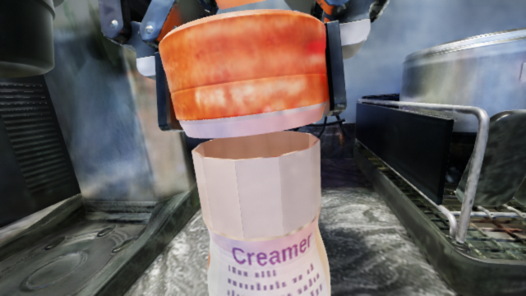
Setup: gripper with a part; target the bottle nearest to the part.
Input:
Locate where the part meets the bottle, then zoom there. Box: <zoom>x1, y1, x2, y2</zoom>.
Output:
<zoom>150, 10, 380, 240</zoom>
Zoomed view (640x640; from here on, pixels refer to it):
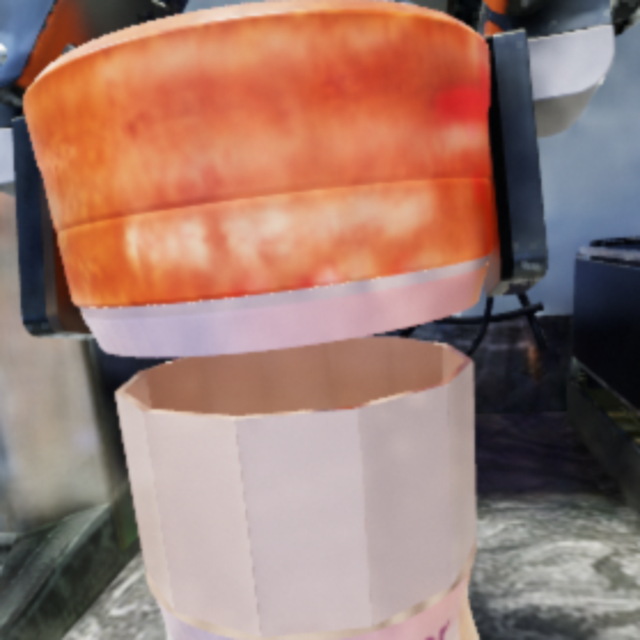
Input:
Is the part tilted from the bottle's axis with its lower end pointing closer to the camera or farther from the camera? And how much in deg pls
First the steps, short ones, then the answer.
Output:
If it were straight, the part would be seen about 83° from end-on
It's seen about 83° from end-on
Its tail end leans 83 - 83 = 0°
Answer: 0 deg
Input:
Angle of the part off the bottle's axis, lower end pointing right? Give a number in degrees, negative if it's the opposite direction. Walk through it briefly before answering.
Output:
Lower end at (291, 315)
30 mm back along its center line: (267, 139)
If it were straight, that would be at (274, 138)
The difference has a component of 7.2 px left
At about 5.97 px/mm, that's 7.2 / 5.97 = 1.2 mm
Its tail end leans asin(1.2 / 30) = 2° that way, so its lower end points right
Answer: 2
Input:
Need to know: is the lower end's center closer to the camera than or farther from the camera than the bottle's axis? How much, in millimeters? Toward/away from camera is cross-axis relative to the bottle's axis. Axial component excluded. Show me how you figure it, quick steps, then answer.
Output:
Lower end at (291, 315), bottle at (295, 366)
Gap along the axis ≈ 10.0 mm
Pushed straight on, it lands at (296, 369)
Its miss has a component of 3.4 px closer to the camera
Scale that way ≈ 1.13 px/mm
Offset = 3.4 / 1.13 = 3.0 mm
Answer: closer, 3.0 mm
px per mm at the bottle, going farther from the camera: 1.1
